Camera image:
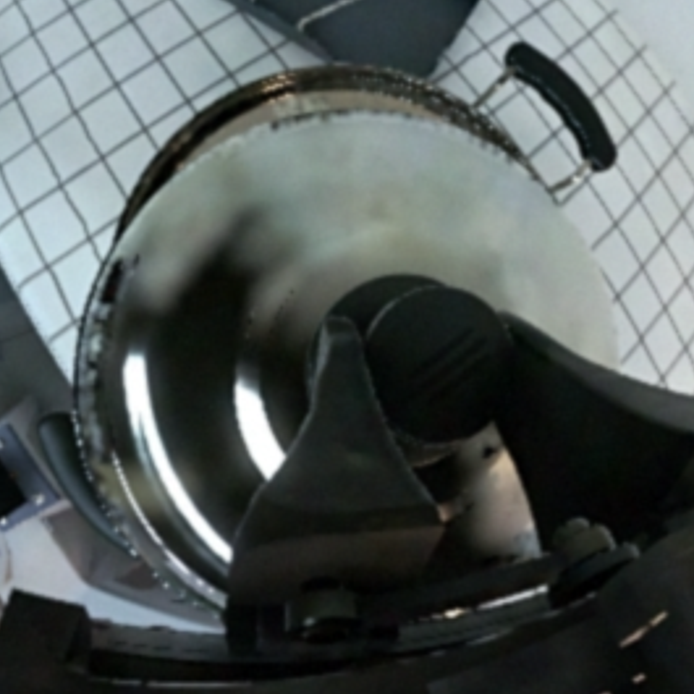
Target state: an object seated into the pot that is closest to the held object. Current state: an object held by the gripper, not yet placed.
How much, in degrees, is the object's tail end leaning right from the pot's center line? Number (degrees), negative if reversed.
2
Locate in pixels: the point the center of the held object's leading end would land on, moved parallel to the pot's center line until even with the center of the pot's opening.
[351, 365]
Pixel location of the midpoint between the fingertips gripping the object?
[418, 344]
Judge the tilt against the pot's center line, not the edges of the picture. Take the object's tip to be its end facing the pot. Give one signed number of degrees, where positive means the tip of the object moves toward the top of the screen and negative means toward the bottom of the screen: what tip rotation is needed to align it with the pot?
8
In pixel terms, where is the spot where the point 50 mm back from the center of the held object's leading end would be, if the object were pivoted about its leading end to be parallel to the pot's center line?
[406, 399]
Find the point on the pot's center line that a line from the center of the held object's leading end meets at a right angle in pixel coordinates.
[374, 291]
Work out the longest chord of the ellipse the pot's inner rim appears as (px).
460 px
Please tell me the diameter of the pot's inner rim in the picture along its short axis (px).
453 px
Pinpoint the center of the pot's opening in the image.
[355, 294]
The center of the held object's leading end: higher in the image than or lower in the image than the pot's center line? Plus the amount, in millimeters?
lower, 31.3 mm
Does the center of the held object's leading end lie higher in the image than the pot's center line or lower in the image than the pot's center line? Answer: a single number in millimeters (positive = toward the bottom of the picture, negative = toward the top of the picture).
31.3
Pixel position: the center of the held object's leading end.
[369, 376]
